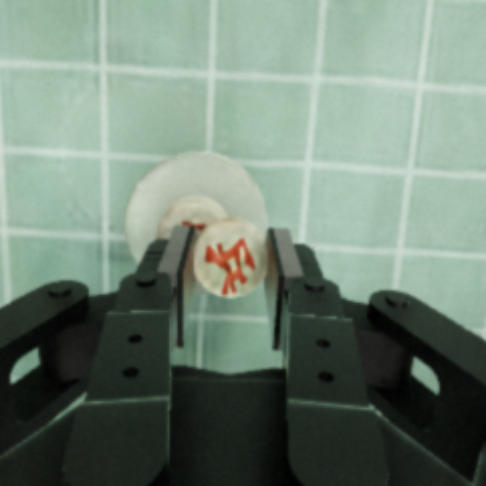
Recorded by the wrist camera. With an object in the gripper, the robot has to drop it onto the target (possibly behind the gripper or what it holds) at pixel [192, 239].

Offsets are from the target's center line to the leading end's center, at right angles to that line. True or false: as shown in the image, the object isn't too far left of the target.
True

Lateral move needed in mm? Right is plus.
-13.7 mm
